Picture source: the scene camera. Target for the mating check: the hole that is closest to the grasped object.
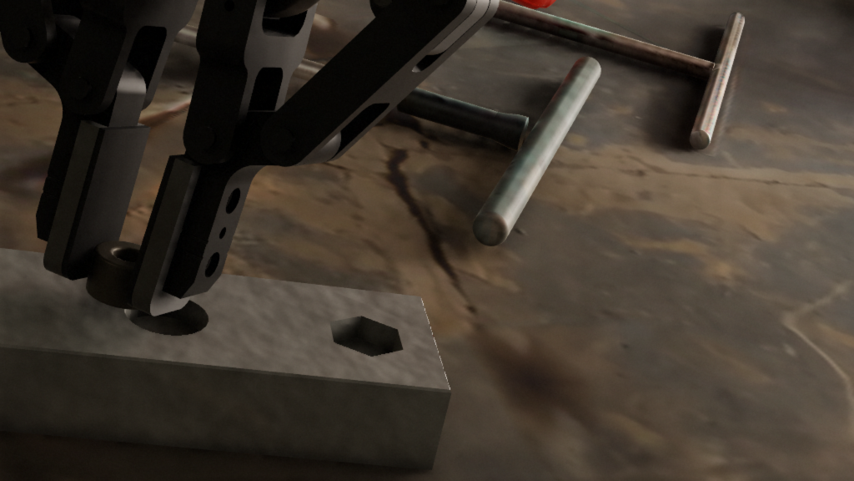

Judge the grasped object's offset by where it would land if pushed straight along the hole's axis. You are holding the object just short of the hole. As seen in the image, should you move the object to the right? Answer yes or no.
Yes
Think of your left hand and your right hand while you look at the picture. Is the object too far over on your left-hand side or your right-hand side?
It's too far over on the left-hand side.
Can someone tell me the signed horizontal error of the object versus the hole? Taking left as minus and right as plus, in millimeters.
-11.6 mm
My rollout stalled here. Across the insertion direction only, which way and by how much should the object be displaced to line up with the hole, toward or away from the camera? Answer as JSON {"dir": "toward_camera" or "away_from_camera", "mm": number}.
{"dir": "away_from_camera", "mm": 2.1}
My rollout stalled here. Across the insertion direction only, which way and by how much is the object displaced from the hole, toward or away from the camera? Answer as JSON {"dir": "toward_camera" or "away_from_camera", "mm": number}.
{"dir": "toward_camera", "mm": 2.1}
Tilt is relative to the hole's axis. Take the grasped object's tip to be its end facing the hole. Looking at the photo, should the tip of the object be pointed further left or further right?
It should be pointed further right.
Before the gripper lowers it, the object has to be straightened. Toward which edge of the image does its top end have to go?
Left
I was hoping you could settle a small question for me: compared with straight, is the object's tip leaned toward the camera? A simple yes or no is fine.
Yes
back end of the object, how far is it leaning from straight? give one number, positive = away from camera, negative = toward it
+5°
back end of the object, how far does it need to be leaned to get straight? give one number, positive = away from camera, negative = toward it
-5°
